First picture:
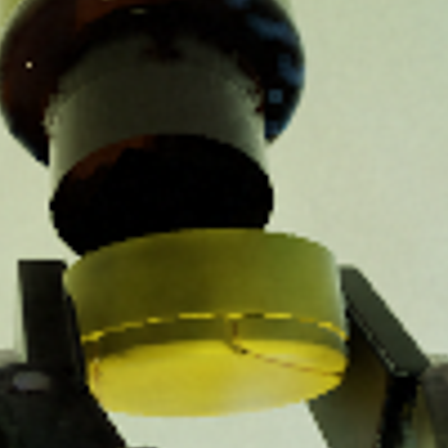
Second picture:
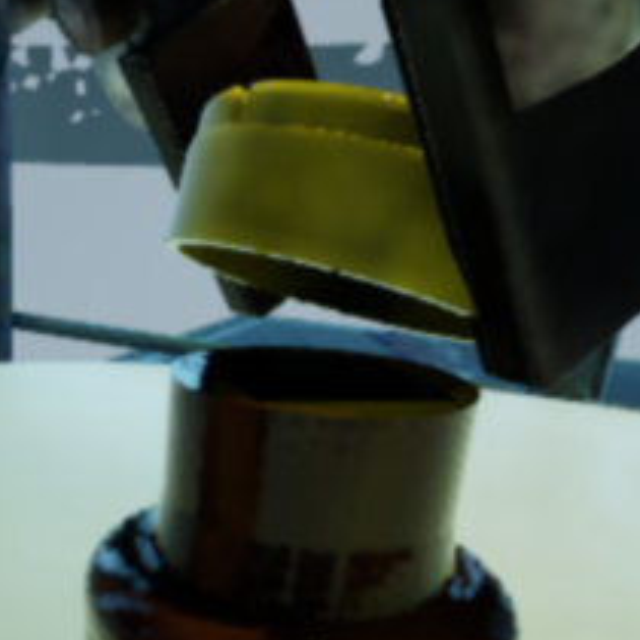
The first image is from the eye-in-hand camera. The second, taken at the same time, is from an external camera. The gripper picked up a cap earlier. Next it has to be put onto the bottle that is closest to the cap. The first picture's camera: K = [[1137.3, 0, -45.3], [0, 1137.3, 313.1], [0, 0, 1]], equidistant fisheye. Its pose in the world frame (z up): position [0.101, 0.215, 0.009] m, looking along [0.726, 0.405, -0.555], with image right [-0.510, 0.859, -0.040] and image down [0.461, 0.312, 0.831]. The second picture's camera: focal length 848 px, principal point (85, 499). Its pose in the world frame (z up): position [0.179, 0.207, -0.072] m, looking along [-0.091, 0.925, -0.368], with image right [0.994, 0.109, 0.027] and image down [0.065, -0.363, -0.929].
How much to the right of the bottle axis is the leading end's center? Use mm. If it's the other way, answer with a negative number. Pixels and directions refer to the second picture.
0
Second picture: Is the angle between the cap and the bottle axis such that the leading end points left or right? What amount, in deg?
Left, 12°
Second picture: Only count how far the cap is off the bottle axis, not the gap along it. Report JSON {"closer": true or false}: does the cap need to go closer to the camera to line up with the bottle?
{"closer": true}
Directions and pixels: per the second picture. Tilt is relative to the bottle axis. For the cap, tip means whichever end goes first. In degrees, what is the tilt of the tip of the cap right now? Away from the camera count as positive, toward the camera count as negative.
-14°
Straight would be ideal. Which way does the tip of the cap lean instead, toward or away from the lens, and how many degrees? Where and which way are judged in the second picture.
Toward the lens, 14°
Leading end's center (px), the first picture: (199, 276)
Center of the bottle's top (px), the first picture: (162, 210)
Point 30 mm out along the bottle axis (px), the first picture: (177, 394)
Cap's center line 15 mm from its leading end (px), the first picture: (206, 379)
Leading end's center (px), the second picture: (332, 294)
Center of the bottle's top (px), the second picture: (319, 376)
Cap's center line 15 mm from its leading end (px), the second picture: (379, 158)
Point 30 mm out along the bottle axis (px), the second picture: (360, 64)
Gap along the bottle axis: 8 mm
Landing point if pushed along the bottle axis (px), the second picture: (323, 362)
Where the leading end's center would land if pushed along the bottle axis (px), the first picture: (195, 233)
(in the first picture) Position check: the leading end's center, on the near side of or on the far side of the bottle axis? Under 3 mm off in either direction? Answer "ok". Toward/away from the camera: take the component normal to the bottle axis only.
Far side
